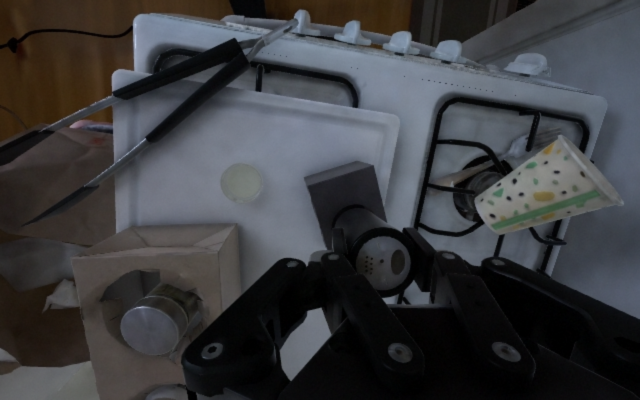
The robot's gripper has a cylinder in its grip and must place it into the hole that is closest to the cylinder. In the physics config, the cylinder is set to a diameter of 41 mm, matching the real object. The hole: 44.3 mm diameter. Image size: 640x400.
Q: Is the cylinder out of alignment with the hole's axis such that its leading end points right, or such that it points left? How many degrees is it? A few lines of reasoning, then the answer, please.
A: Leading end at (357, 231)
50 mm back along its center line: (367, 245)
If it were straight, that would be at (376, 255)
The difference has a component of 9.0 px left
At about 1.41 px/mm, that's 9.0 / 1.41 = 6.4 mm
Its back end leans asin(6.4 / 50) = 7° that way, so its leading end points right
=> Right, 7°
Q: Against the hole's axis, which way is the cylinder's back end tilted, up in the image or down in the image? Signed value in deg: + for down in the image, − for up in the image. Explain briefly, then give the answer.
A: Leading end at (357, 231)
50 mm back along its center line: (367, 245)
If it were straight, that would be at (376, 255)
The difference has a component of 10.4 px up in the image
At about 1.36 px/mm, that's 10.4 / 1.36 = 7.6 mm
Its back end leans asin(7.6 / 50) = 9° that way, so its leading end points down in the image
=> -9
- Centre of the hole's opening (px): (354, 227)
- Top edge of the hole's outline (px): (355, 204)
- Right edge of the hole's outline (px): (377, 226)
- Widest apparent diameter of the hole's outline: 47 px
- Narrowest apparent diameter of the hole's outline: 44 px
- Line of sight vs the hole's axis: 24°
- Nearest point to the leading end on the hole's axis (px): (358, 232)
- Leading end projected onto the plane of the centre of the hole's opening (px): (353, 226)
